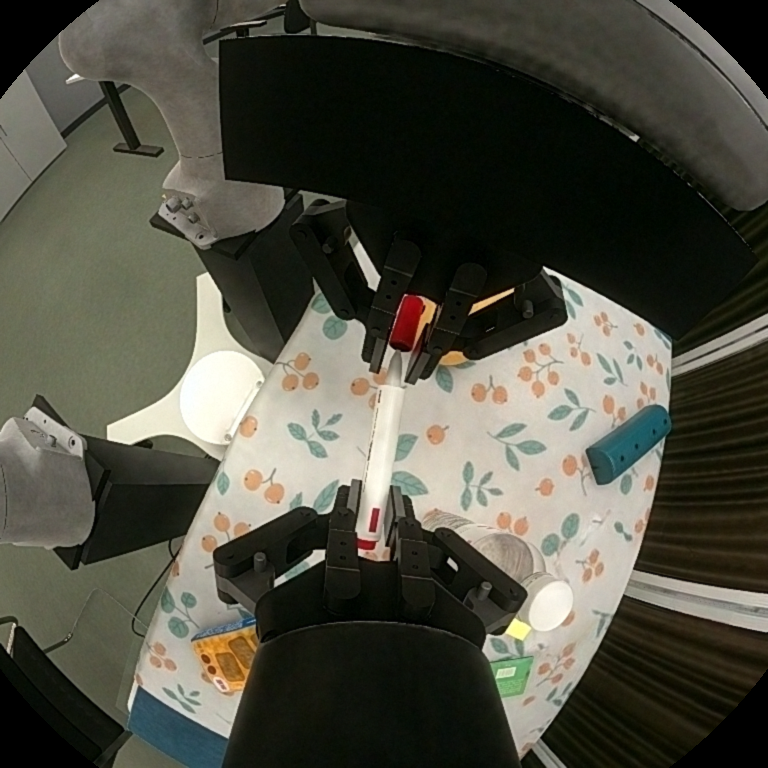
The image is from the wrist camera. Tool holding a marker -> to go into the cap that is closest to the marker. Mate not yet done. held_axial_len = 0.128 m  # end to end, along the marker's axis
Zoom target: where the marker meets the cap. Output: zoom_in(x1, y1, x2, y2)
zoom_in(340, 320, 440, 420)
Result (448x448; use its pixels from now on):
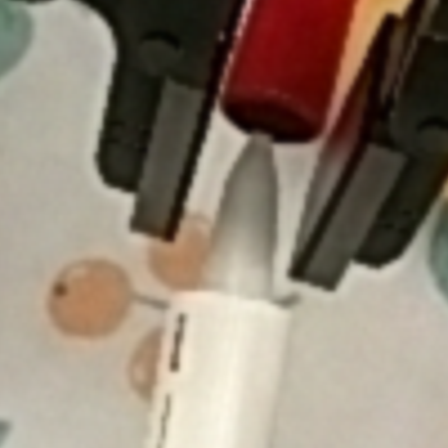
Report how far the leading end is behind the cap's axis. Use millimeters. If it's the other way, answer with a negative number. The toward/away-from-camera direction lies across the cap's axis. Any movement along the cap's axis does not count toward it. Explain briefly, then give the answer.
Leading end at (260, 135), cap at (269, 122)
Gap along the axis ≈ 2.5 mm
Pushed straight in, it lands at (265, 120)
Its miss has a component of 1.5 px toward the viewer
Scale that way ≈ 2.7 px/mm
Offset = 1.5 / 2.7 = 0.6 mm
=> -0.6
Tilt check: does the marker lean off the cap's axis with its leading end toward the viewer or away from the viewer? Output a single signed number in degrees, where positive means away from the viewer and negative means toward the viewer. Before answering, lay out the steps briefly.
If it were straight, the marker would be seen about 67° from end-on
It's seen about 71° from end-on
Its back end leans 71 - 67 = 4° away from the viewer, so its leading end points toward the viewer
=> -4
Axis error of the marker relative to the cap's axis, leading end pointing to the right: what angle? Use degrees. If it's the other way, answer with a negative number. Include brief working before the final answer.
Leading end at (260, 135)
30 mm back along its center line: (228, 334)
If it were straight, that would be at (205, 326)
The difference has a component of 23.7 px to the right
At about 7.12 px/mm, that's 23.7 / 7.12 = 3.3 mm
Its back end leans asin(3.3 / 30) = 6° that way, so its leading end points to the left
=> -6
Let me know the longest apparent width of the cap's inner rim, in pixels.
93 px
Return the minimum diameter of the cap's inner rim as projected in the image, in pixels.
37 px
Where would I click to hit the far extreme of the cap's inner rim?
(264, 140)
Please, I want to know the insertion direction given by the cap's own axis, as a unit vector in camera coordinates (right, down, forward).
[0.27, -0.92, 0.28]
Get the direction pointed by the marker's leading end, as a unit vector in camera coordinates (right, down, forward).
[0.16, -0.96, 0.22]
